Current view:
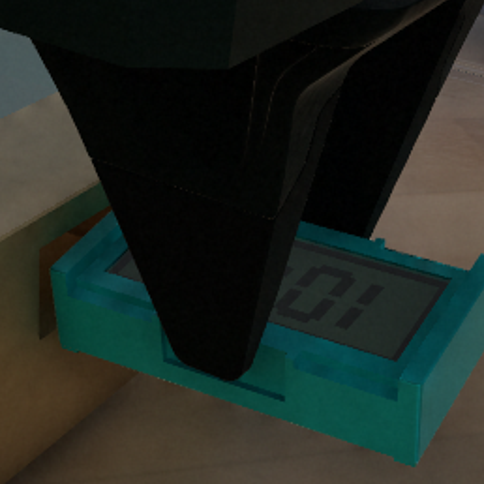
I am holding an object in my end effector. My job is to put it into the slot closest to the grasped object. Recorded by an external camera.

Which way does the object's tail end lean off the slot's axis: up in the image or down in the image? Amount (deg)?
up, 1.8°
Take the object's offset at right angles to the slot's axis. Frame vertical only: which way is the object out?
Toward the top
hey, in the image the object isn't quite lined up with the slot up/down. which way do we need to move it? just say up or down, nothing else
down
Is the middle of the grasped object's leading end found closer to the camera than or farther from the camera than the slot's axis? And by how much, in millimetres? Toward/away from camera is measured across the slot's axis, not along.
closer, 0.5 mm
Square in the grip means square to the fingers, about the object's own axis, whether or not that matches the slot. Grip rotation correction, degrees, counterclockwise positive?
-11.6°
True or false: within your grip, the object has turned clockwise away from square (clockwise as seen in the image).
False
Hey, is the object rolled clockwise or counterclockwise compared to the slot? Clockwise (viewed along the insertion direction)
counterclockwise
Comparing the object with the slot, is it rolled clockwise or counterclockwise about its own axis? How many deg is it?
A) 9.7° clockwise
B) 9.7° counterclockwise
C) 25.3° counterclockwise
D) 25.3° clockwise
B
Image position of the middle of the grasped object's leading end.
[109, 253]
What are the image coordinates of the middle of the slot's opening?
[100, 255]
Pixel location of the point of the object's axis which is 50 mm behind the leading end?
[385, 337]
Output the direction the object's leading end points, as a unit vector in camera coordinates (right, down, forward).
[-0.89, -0.25, 0.38]
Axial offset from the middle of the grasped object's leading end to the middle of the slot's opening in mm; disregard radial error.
1.9 mm
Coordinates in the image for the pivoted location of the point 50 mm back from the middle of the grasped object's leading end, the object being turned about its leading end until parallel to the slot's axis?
[382, 347]
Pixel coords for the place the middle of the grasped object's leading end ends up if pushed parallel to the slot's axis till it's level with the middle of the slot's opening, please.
[100, 250]
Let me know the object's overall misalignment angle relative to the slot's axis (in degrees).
1.8°
